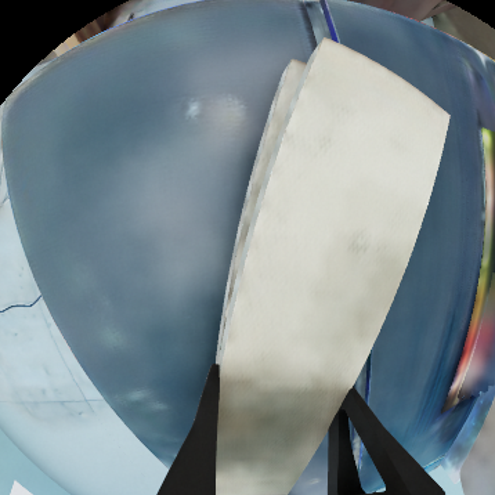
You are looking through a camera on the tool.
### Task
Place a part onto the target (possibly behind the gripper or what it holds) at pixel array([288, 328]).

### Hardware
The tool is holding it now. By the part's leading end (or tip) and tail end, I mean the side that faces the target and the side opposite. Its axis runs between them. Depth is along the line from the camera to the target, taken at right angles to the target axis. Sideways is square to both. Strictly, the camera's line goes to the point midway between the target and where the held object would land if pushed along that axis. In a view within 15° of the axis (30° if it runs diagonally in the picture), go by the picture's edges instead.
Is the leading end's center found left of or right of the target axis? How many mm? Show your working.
Leading end at (293, 336), target at (288, 328)
Gap along the axis ≈ 8.8 mm
Pushed straight on, it lands at (288, 327)
Its miss has a component of 1.0 px right
Scale that way ≈ 2.08 px/mm
Offset = 1.0 / 2.08 = 0.5 mm
Final answer: right, 0.5 mm
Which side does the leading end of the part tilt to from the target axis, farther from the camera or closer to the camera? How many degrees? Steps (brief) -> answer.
If it were straight, the part would be seen about 36° from end-on
It's seen about 33° from end-on
Its tail end leans 36 - 33 = 3° closer to the camera, so its leading end points farther from the camera
Final answer: farther, 3°
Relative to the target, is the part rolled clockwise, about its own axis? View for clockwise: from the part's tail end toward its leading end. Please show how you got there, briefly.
Across its leading end, its midline runs from (225, 325) to (349, 345)
Matched to the target, that would run from (224, 328) to (351, 342)
So it's rolled about 3° clockwise
Final answer: yes
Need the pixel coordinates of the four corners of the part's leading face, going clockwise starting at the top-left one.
(310, 56), (427, 121), (282, 477), (201, 475)
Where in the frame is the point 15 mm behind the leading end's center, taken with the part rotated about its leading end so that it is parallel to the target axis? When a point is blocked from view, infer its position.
(303, 356)
